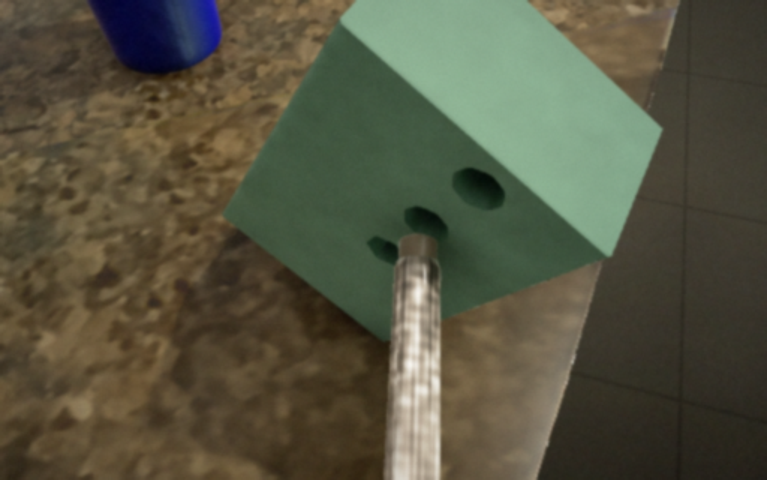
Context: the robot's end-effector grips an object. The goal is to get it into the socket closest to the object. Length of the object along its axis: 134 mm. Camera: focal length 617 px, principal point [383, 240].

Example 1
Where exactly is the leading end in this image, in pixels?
[418, 237]
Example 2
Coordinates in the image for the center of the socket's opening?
[425, 224]
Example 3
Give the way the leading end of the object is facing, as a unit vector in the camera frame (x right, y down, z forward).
[0.05, -0.93, 0.36]
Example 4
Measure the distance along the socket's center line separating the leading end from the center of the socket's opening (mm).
3 mm
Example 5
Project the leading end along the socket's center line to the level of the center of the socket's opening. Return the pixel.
[424, 228]
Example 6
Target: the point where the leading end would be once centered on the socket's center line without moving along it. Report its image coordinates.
[420, 233]
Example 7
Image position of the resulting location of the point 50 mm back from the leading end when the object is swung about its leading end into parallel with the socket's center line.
[295, 432]
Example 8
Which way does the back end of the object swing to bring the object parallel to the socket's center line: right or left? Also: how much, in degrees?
left, 28°
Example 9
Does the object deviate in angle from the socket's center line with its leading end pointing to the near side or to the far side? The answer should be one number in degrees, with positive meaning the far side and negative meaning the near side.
-7
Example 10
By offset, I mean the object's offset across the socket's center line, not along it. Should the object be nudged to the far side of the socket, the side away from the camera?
No
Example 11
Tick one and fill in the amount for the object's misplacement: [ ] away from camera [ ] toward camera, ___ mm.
Away from camera, 2 mm
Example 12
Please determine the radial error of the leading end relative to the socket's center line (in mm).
2 mm
